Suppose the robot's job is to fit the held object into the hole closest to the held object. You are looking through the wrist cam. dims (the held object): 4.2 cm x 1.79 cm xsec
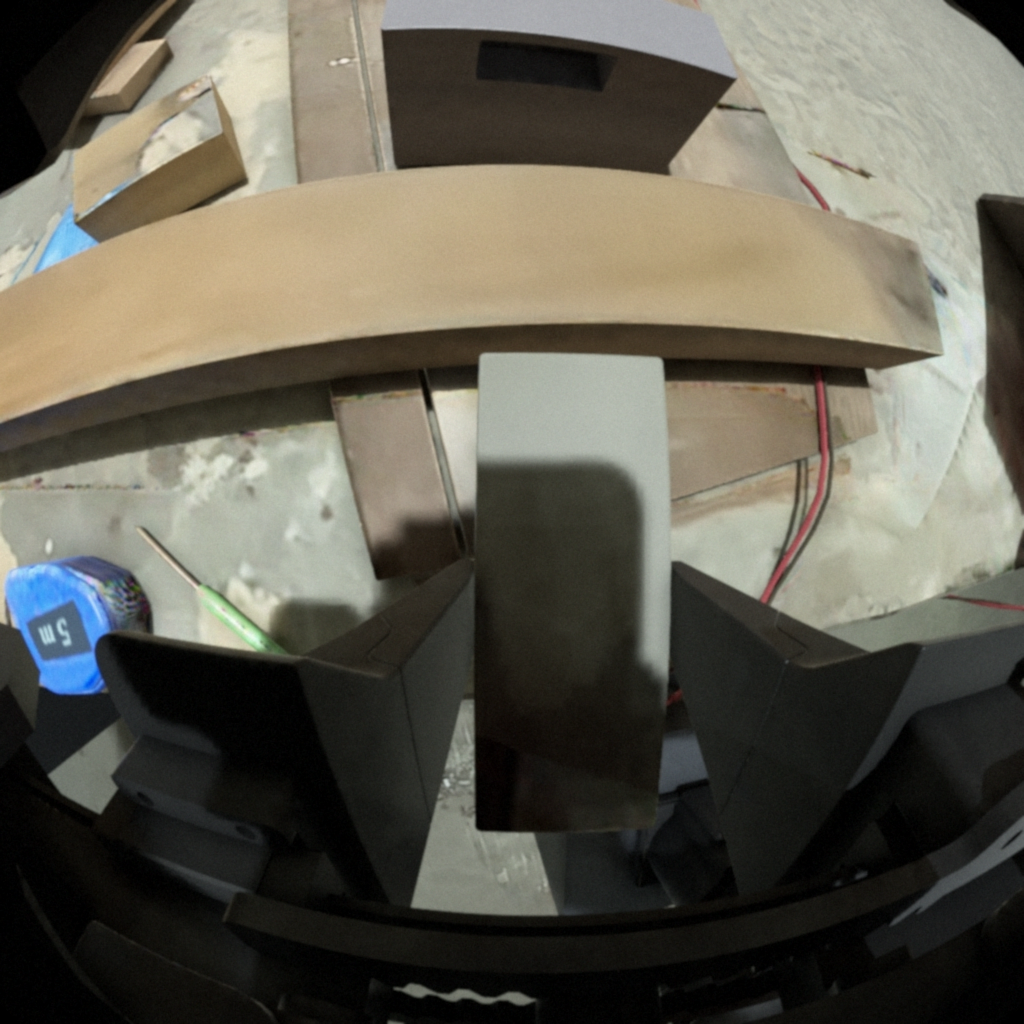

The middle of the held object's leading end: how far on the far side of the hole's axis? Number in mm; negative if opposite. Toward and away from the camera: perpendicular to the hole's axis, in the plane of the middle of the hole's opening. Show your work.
Leading end at (569, 366), hole at (545, 65)
Gap along the axis ≈ 105.8 mm
Pushed straight in, it lands at (546, 64)
Its miss has a component of 1.1 px to the near side
Scale that way ≈ 2.08 px/mm
Offset = 1.1 / 2.08 = 0.5 mm
Final answer: -0.5

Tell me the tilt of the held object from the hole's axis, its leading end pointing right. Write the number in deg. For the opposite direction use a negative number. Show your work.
Leading end at (569, 366)
50 mm back along its center line: (570, 577)
If it were straight, that would be at (575, 574)
The difference has a component of 4.2 px left
At about 4.28 px/mm, that's 4.2 / 4.28 = 1.0 mm
Its back end leans asin(1.0 / 50) = 1° that way, so its leading end points right
Final answer: 1

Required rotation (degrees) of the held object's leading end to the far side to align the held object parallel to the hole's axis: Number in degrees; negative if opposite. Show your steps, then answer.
If it were straight, the held object would be seen about 76° from end-on
It's seen about 68° from end-on
Its back end leans 76 - 68 = 8° to the near side, so its leading end points to the far side
Final answer: -8

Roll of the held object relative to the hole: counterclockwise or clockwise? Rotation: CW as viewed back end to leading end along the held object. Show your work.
Across its leading end, its midline runs from (482, 366) to (654, 370)
Matched to the hole, that would run from (482, 360) to (649, 375)
So it's rolled about 10° counterclockwise
Final answer: counterclockwise

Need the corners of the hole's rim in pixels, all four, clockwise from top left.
(480, 39), (619, 56), (602, 92), (474, 79)

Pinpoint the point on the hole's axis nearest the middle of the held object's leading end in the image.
(567, 367)
